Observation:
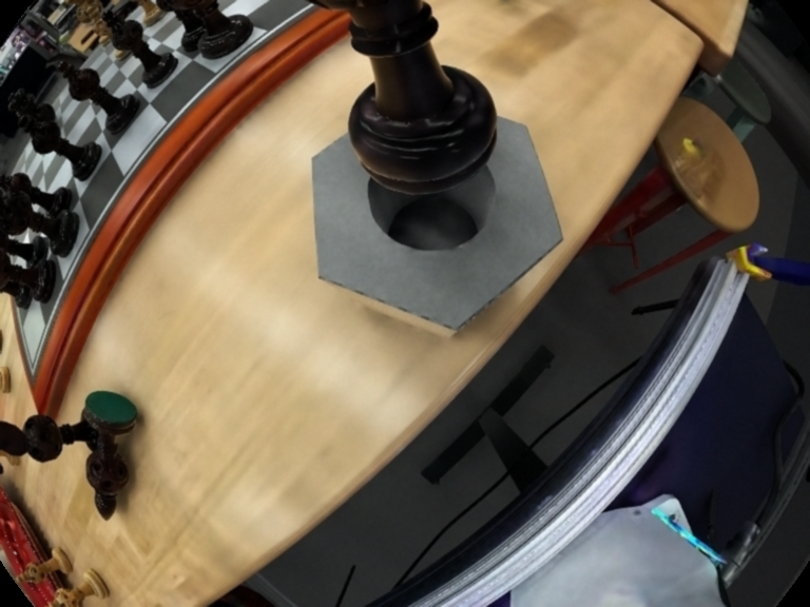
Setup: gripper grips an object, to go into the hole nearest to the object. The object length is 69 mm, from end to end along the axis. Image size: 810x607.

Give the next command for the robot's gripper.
Tilt the object's back end 7.1° right and 3.4° towards the camera, pivoting on its bottom. Move the object 3.2 mm towards the camera. Then push it straight in.
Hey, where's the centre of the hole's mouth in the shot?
(431,189)
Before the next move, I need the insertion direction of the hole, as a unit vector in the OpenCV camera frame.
[0.09, 0.14, 0.99]
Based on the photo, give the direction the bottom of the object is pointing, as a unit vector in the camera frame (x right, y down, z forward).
[0.22, 0.19, 0.96]
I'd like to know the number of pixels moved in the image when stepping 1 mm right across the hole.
4.1
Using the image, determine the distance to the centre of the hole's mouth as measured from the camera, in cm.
8.2 cm
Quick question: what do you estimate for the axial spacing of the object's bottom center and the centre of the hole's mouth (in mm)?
16.7 mm
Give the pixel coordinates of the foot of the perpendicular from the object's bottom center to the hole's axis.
(429,151)
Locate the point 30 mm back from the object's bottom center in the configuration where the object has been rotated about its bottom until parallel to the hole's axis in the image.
(416,14)
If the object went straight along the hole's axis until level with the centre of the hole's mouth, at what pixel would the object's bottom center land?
(428,178)
